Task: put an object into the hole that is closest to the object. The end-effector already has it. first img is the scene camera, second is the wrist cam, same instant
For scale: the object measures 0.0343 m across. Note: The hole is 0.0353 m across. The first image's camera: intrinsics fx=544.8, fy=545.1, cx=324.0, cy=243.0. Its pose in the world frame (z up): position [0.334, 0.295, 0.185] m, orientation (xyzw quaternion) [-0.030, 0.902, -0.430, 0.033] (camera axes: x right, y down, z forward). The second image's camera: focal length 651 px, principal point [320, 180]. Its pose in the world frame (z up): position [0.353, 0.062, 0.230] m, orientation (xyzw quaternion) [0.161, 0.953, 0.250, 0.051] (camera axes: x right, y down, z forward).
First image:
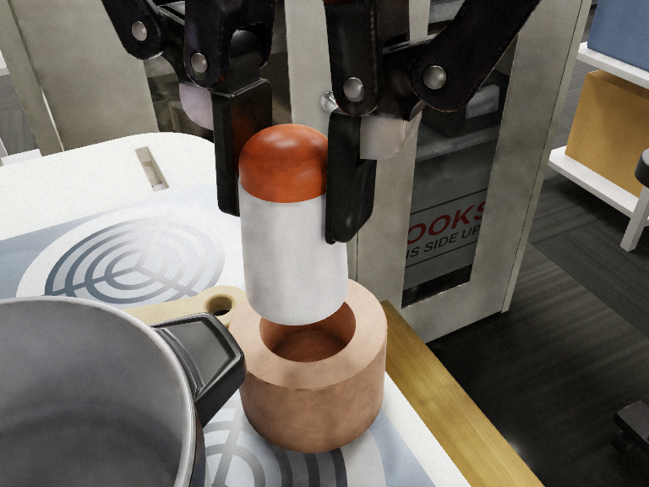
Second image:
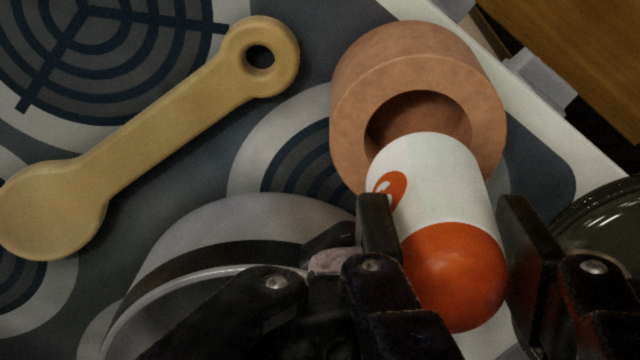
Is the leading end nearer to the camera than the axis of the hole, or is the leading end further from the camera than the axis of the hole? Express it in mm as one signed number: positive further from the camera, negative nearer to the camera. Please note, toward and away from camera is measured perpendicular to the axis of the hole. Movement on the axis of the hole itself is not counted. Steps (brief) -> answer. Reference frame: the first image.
The first image: leading end at [297, 291], hole at [307, 323]
The second image: leading end at [421, 180], hole at [417, 140]
Let g be the gap along the axis, d the offset away from the first image's camera, and s the offset to the right in the first image
s ≈ -2.6 mm
In the first image it looks 11.1 mm out along the axis: 0.68 g + 0.73 d + 0.01 s = 11.1
In the second image it looks 12.2 mm out along the axis: 0.45 g - 0.87 d - 0.19 s = 12.2
Solving: g = 19.8 mm, d = -3.2 mm
Answer: -3.2
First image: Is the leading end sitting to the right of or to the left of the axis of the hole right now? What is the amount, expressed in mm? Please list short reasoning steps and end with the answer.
Leading end at [297, 291], hole at [307, 323]
Gap along the axis ≈ 19.7 mm
Pushed straight in, it lands at [301, 330]
Its miss has a component of 7.1 px to the left
Scale that way ≈ 2.76 px/mm
Offset = 7.1 / 2.76 = 2.6 mm
Answer: 2.6 mm left
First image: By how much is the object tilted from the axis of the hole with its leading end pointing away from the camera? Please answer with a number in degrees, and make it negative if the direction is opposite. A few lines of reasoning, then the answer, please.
If it were straight, the object would be seen about 46° from end-on
It's seen about 47° from end-on
Its tail end leans 47 - 46 = 1° further from the camera, so its leading end points nearer to the camera
Answer: -1
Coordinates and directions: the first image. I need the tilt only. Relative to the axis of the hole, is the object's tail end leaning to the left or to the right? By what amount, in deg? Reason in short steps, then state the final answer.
Leading end at [297, 291]
50 mm back along its center line: [288, 161]
If it were straight, that would be at [285, 161]
The difference has a component of 2.6 px to the right
At about 3.58 px/mm, that's 2.6 / 3.58 = 0.7 mm
Its tail end leans asin(0.7 / 50) = 1° that way, so its leading end points to the left
Answer: 1° right
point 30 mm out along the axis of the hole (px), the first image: [302, 261]
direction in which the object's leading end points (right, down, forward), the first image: [0.02, 0.78, 0.62]
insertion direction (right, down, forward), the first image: [0.03, 0.78, 0.63]
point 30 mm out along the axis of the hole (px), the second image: [429, 186]
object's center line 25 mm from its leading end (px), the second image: [433, 225]
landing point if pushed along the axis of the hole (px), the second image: [414, 151]
